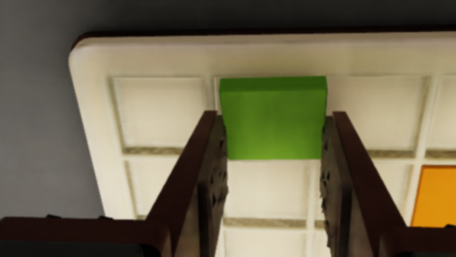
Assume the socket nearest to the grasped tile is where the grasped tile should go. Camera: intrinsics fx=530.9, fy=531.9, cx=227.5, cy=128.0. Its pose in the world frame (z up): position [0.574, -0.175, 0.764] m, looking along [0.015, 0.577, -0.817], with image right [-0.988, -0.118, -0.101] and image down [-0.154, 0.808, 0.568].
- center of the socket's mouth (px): [263, 118]
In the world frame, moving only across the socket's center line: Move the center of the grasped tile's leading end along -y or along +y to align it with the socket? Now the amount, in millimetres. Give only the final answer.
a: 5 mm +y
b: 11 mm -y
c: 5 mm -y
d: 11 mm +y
a
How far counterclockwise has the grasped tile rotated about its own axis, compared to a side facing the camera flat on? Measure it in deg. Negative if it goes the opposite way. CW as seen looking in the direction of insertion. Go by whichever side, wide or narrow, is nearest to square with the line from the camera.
1.6
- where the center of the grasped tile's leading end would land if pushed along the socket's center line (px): [274, 104]
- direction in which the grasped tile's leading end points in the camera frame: [0.06, -0.72, 0.69]
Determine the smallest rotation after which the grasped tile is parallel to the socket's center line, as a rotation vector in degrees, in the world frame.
[11, 3, 0]
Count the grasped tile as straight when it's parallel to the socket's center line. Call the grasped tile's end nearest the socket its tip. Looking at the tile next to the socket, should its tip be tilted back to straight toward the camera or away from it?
Its tip should be tilted back away from the camera.
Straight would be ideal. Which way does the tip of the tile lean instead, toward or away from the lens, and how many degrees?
Toward the lens, 11.6°
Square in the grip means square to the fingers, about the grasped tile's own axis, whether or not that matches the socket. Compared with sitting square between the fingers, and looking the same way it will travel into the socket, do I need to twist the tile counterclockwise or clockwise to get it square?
clockwise
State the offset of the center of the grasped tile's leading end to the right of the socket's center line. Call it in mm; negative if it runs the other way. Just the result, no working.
3
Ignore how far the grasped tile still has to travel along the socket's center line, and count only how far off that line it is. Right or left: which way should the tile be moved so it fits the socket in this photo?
left
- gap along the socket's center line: 5 mm
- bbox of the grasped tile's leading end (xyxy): [219, 75, 326, 148]
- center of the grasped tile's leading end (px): [273, 114]
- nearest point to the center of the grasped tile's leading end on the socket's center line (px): [263, 128]
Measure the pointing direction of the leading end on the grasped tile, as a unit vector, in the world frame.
[0.06, -0.20, -0.98]
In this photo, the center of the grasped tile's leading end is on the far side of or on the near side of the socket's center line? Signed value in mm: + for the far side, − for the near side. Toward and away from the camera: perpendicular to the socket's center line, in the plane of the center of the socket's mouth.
-5
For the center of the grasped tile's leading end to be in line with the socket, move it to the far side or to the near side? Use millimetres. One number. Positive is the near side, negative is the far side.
-5
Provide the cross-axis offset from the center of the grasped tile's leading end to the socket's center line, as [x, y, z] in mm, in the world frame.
[2.1, 4.9, 0.0]
